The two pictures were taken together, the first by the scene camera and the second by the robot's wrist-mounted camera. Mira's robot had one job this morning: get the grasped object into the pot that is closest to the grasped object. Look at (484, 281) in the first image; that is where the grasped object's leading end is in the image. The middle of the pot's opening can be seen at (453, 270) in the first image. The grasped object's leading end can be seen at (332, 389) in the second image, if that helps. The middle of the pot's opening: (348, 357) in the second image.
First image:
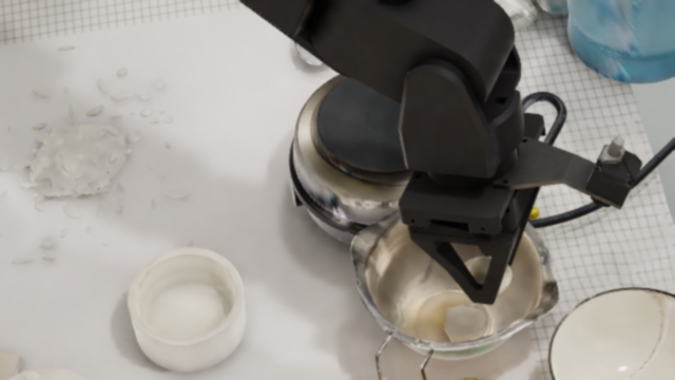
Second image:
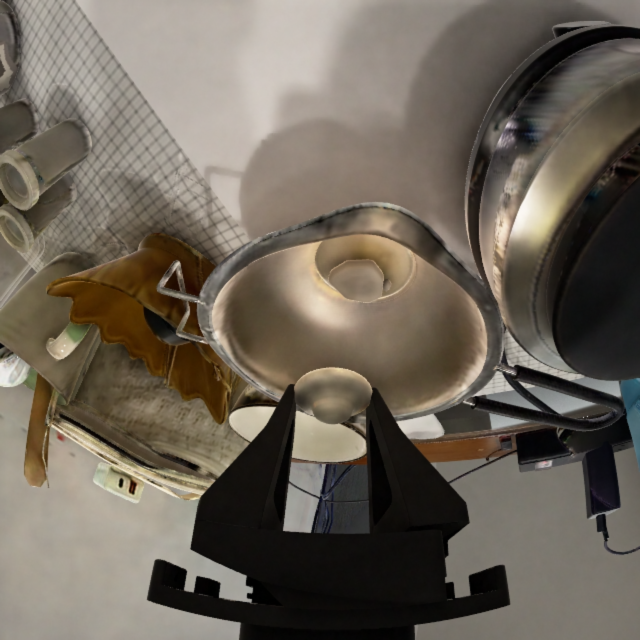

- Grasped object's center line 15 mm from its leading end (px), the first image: (482, 263)
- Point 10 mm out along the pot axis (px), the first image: (453, 261)
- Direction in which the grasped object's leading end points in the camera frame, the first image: [0.12, 0.76, 0.64]
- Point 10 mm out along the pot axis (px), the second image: (345, 377)
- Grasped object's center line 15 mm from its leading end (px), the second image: (332, 416)
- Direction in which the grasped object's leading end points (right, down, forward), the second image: [0.04, -0.68, 0.74]
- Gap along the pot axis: 4 mm
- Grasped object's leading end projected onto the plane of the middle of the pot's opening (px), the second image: (334, 381)
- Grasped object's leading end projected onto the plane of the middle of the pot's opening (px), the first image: (484, 284)

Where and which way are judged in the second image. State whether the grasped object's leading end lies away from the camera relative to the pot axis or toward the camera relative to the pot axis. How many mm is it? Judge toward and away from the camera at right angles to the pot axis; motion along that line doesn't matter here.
Away, 22 mm

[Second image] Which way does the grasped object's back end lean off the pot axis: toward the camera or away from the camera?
Toward
